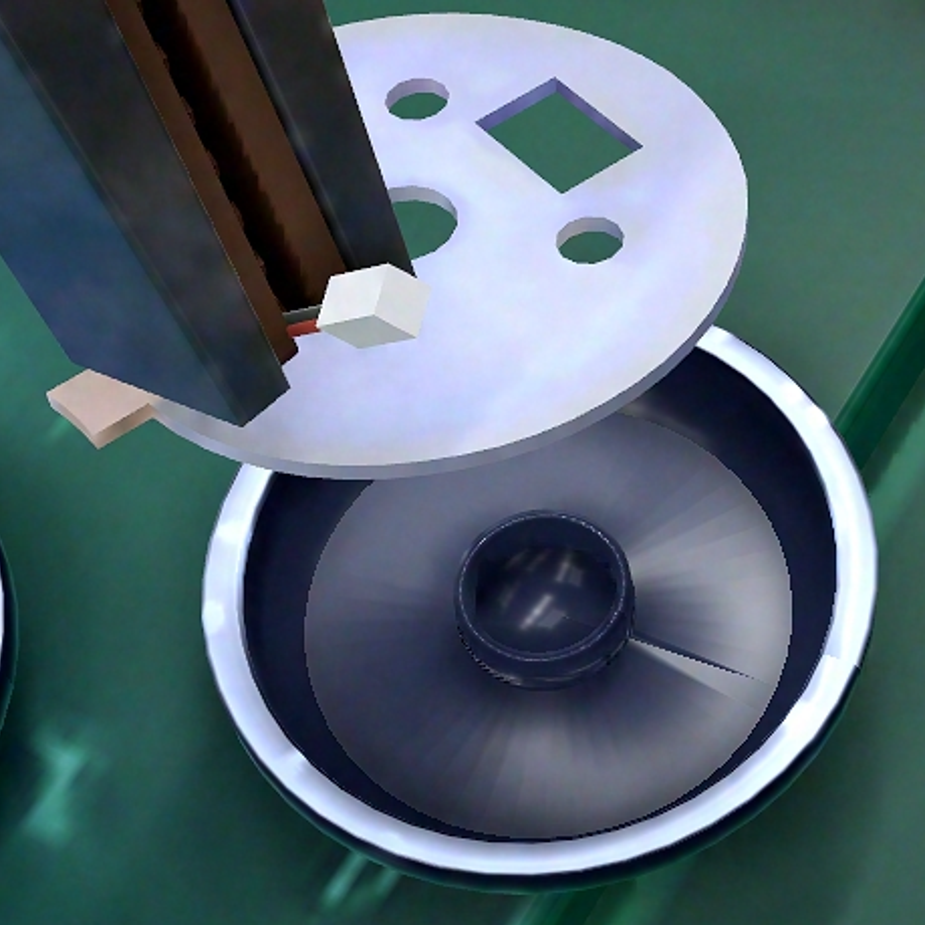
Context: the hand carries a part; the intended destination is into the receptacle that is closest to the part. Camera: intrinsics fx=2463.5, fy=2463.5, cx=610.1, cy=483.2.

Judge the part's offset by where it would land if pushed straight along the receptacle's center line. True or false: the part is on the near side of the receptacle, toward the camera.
False

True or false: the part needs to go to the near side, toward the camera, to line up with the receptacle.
True

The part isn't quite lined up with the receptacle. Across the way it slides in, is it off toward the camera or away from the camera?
away

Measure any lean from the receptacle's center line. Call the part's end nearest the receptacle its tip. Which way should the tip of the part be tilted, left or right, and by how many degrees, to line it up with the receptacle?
Right, 2.6 degrees

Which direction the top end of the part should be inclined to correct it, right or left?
It should be inclined to the left.

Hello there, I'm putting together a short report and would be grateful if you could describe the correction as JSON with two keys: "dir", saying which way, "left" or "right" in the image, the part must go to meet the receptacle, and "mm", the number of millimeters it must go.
{"dir": "right", "mm": 6}

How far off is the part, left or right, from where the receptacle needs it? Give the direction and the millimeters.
6 mm left

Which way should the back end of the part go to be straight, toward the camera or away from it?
Toward the camera, by 8.8°.
